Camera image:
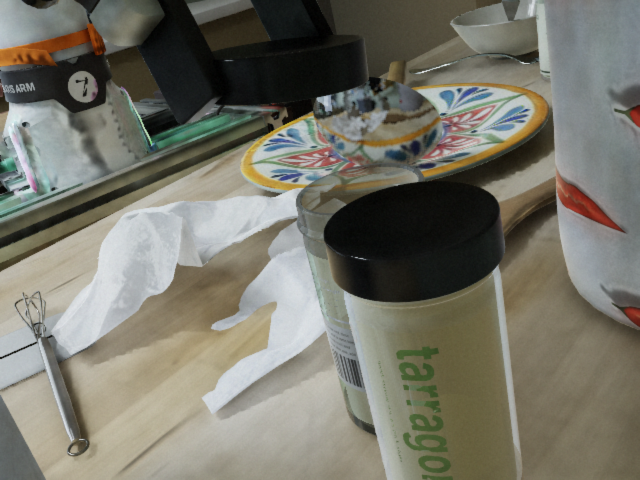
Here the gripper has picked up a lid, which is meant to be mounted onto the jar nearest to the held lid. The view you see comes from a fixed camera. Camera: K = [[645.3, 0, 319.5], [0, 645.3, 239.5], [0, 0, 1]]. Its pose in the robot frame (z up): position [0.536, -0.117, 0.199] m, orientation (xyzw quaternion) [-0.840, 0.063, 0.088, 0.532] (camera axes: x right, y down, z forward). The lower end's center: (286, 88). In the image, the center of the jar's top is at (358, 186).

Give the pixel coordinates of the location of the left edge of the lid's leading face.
(203, 98)

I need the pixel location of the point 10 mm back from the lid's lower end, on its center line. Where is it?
(281, 55)

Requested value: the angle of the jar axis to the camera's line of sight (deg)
69

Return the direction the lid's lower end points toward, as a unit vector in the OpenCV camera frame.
[0.11, 0.92, 0.37]

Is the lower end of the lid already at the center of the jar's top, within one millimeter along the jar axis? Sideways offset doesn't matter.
No

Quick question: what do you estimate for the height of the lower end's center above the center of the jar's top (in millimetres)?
42.4

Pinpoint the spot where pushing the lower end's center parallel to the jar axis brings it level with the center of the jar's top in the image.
(315, 209)

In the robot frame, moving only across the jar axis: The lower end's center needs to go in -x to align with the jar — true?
No

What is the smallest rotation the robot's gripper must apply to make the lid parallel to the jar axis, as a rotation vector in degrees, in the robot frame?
[3, -6, 0]

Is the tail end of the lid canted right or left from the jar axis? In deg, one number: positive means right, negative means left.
6

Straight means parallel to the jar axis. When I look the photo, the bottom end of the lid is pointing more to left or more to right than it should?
left

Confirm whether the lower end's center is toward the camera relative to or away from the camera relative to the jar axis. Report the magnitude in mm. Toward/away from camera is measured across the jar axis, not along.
12.1 mm toward

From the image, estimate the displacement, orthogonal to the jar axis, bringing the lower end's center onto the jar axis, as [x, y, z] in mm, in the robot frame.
[15.9, 12.9, 0.0]

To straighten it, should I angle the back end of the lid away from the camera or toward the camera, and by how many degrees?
Toward the camera, 3 degrees

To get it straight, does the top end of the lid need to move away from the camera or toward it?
Toward

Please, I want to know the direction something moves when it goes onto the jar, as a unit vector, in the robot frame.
[0.00, 0.00, -1.00]

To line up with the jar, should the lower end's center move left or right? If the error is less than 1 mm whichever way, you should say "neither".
Right

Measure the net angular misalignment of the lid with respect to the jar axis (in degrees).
7

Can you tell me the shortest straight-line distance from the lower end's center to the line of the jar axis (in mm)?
20.5
